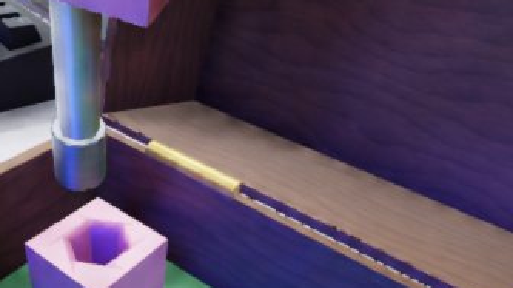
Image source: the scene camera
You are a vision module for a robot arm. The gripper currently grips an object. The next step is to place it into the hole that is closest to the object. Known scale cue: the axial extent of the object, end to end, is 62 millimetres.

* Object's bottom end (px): (80, 173)
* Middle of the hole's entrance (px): (97, 241)
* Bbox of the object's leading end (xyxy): [55, 155, 105, 191]
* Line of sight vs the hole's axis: 47 degrees
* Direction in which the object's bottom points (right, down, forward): [-0.12, 0.66, 0.74]
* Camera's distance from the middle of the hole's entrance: 12.7 cm
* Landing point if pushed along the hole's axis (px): (84, 240)
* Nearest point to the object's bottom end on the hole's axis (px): (94, 174)
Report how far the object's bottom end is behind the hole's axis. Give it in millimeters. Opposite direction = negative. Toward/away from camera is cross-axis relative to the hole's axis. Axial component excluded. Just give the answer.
0.6
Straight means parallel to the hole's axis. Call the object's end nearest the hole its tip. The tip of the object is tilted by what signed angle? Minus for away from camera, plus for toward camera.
-11°
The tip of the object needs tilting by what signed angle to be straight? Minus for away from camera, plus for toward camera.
+11°
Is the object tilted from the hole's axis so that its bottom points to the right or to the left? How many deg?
Left, 1 degree
